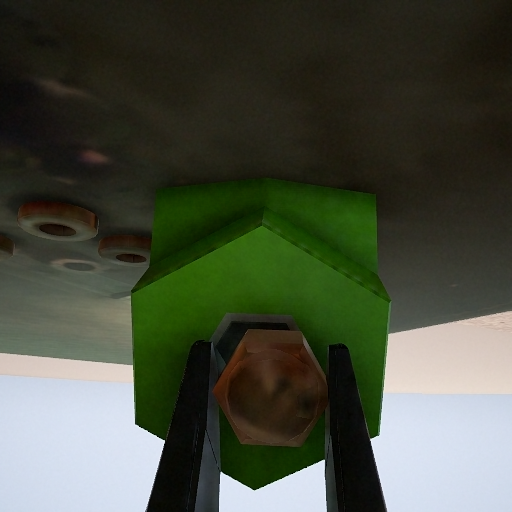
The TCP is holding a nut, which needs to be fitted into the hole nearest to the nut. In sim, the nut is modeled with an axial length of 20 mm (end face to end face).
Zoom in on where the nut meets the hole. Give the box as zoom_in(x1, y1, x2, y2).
zoom_in(180, 260, 410, 490)
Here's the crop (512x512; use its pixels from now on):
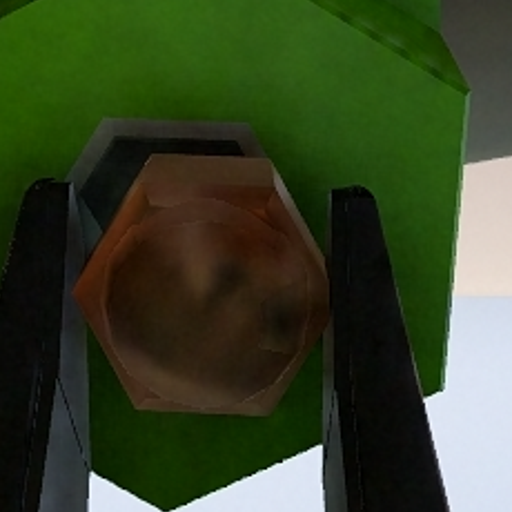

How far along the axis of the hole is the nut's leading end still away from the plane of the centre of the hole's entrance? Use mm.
8 mm

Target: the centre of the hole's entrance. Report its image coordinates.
x=173, y=236

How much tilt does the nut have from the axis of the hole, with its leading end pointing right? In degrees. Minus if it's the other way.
0.8

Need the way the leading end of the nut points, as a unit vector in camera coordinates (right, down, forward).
[0.04, -0.04, 1.00]

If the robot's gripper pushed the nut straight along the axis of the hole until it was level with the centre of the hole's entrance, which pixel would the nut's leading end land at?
x=209, y=211

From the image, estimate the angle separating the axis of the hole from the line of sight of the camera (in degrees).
25.6 degrees

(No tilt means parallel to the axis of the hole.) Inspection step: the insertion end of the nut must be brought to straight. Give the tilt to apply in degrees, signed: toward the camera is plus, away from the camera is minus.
12.8°

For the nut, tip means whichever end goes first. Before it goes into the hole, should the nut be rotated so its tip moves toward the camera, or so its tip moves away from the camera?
It should be rotated so its tip moves toward the camera.

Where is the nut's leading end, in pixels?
x=208, y=254

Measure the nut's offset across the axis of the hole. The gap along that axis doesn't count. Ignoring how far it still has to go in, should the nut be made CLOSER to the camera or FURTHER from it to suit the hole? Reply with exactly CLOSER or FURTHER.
FURTHER

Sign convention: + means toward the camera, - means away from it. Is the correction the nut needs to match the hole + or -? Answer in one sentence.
The correction is -.

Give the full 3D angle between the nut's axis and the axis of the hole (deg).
12.8 degrees
